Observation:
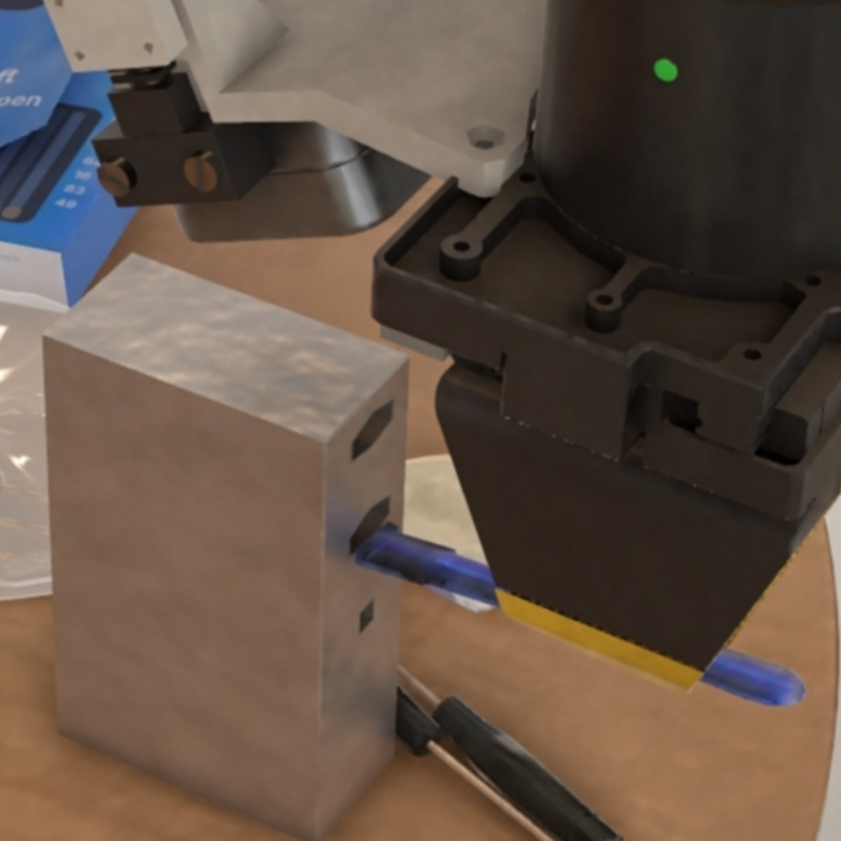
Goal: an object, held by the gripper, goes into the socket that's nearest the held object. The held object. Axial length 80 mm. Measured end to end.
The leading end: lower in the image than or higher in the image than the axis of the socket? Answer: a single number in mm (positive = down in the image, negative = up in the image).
3
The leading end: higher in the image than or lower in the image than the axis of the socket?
lower
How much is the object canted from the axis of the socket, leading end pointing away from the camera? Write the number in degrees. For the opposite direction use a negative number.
2
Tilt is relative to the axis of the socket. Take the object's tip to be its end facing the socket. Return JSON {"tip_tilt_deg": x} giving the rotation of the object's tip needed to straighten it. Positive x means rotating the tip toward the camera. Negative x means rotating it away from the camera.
{"tip_tilt_deg": 2}
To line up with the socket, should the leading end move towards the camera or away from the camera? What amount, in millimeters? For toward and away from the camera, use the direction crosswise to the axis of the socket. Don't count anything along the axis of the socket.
1 mm towards
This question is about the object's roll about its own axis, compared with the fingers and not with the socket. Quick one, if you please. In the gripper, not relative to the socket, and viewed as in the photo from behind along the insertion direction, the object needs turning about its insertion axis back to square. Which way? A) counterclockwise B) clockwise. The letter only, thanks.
A
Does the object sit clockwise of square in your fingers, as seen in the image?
Yes
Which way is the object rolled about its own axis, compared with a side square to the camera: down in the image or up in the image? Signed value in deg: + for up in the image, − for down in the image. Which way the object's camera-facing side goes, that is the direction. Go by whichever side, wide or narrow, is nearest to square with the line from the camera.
-36
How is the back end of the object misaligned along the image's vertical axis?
Tilted up
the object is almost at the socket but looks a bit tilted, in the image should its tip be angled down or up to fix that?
its tip should be angled up.
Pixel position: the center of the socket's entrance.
(369, 524)
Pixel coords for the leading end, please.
(370, 542)
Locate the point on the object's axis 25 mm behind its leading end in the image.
(500, 586)
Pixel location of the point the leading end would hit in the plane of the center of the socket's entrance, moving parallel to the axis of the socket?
(366, 540)
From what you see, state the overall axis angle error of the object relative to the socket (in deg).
3
